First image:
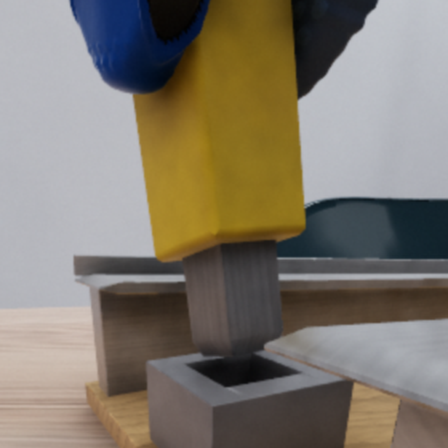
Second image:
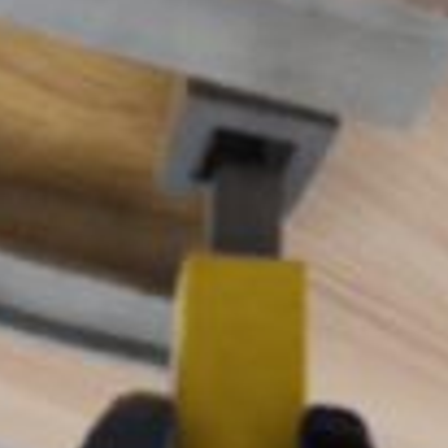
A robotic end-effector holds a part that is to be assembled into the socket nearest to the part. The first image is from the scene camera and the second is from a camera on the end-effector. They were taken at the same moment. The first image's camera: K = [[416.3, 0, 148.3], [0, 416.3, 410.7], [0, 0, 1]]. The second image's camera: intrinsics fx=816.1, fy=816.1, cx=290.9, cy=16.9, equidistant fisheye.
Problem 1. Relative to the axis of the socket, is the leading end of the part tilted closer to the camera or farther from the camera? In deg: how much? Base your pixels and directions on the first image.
closer, 9 deg
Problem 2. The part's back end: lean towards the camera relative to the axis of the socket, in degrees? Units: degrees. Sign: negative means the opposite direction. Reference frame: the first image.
-9
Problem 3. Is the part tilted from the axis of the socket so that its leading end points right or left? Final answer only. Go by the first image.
right
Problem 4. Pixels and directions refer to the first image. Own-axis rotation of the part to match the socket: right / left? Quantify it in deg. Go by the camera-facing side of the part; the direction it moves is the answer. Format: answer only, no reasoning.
left, 7 deg
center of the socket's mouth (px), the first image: (240,368)
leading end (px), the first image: (238,352)
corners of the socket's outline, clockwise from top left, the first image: (187,364), (251,353), (299,372), (226,386)
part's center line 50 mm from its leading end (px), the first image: (206,44)
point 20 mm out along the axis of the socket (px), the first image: (245,255)
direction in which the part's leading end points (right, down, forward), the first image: [0.15, 0.97, 0.21]
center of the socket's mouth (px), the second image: (242,162)
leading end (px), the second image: (244,176)
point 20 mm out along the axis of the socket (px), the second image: (240,253)
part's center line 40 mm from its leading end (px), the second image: (234,394)
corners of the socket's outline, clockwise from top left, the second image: (213,127), (294,144), (269,193), (193,178)
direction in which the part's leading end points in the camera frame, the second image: [0.02, -0.79, 0.61]
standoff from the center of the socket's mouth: 3.1 mm
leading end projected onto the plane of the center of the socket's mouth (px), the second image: (244,163)
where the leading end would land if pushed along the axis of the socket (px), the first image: (237,368)
